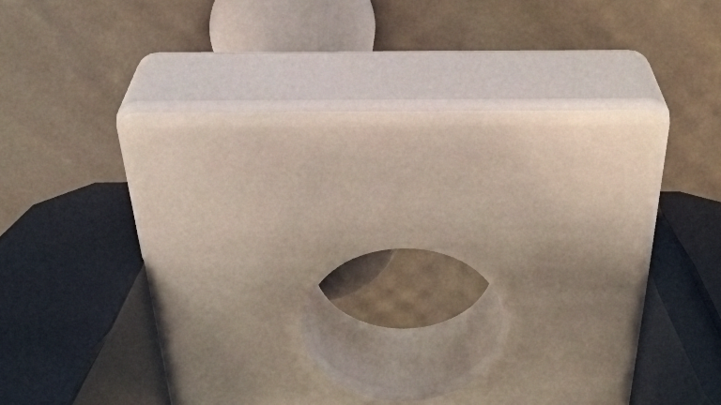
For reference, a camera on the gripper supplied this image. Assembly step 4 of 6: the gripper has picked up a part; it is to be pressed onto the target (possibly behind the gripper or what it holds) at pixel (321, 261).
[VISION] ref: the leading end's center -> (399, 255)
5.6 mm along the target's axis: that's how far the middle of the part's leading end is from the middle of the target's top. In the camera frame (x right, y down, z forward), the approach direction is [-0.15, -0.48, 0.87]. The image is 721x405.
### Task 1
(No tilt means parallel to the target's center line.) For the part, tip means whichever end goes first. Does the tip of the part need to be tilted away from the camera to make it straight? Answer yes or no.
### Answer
yes

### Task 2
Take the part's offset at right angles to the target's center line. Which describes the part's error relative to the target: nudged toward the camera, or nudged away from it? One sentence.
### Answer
It's nudged toward the camera.

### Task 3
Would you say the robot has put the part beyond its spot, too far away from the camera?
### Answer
No

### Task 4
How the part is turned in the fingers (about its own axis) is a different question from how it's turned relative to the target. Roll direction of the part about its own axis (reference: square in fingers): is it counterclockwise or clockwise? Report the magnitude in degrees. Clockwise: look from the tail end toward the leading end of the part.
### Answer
counterclockwise, 1°

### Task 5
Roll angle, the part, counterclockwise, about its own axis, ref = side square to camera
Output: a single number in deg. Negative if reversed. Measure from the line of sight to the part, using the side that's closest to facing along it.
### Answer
+1

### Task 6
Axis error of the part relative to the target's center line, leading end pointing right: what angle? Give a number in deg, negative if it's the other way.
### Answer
+8

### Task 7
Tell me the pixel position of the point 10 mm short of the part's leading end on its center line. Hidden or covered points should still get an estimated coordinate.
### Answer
(399, 327)

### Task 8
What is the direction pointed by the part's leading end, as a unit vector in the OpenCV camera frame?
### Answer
[-0.01, -0.54, 0.84]

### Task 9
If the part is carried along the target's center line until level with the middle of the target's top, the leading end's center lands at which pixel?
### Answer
(391, 223)

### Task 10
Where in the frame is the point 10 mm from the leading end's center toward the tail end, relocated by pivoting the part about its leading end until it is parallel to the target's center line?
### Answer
(414, 320)
